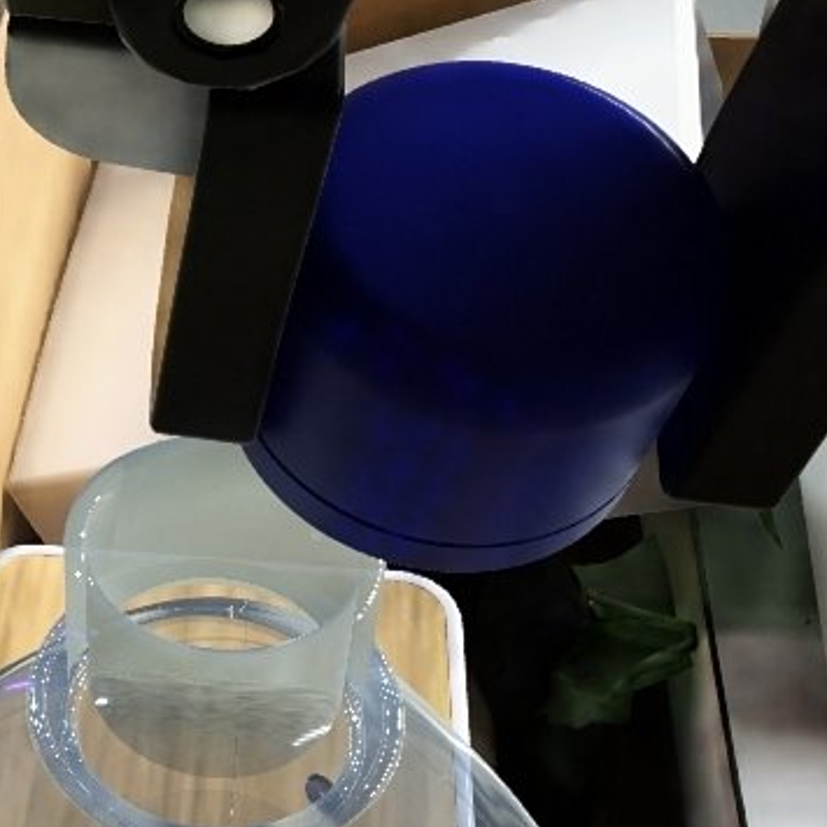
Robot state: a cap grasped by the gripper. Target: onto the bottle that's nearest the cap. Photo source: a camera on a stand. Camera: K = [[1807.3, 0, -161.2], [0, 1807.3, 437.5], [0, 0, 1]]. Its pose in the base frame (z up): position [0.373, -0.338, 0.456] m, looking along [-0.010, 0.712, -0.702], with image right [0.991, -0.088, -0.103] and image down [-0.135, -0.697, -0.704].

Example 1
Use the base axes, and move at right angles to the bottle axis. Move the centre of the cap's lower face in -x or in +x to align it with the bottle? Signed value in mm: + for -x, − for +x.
15
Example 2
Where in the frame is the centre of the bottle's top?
(222, 542)
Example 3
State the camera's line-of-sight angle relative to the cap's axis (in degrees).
35°
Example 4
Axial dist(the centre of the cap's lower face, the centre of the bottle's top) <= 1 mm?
No
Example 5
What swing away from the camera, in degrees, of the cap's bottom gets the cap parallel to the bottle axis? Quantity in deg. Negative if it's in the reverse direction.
-13
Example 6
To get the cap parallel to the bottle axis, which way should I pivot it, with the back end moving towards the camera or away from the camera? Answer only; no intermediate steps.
Away
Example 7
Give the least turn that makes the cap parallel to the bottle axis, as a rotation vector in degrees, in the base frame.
[-14, -2, 0]
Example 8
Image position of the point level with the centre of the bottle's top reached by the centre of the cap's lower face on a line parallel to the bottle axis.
(409, 506)
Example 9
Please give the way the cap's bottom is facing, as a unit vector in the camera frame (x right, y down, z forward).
[0.05, 0.52, 0.85]
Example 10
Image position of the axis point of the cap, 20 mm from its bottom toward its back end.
(497, 229)
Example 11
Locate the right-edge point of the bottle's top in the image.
(388, 564)
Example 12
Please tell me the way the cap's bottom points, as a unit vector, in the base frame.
[-0.03, 0.24, -0.97]
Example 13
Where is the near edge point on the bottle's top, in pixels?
(201, 667)
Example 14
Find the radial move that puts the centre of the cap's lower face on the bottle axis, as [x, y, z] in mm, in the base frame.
[-15.4, -1.1, 0.0]
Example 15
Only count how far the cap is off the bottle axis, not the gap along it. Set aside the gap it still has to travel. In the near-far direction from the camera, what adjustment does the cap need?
Move it nearer the camera.
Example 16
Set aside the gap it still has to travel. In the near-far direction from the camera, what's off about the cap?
It's too far from the camera.
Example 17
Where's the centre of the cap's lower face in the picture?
(429, 393)
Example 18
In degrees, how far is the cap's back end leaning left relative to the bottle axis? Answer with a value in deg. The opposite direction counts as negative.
-6
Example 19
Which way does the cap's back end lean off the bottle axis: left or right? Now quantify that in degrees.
Right, 6°
